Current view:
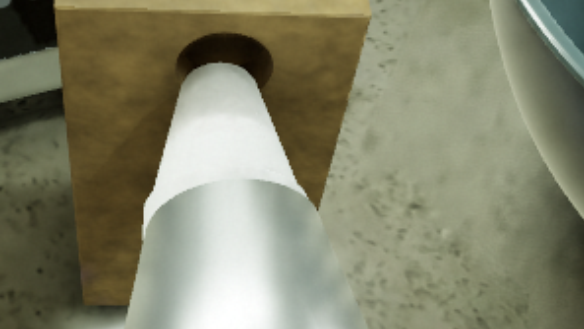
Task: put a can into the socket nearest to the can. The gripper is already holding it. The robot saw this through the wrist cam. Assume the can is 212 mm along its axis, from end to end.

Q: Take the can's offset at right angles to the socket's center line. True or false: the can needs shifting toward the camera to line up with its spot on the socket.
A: True

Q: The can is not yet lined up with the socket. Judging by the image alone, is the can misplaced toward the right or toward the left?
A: Toward the left

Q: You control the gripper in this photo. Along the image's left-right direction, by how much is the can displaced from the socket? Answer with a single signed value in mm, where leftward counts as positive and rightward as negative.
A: +1.7 mm

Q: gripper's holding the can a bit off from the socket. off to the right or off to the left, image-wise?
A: to the left
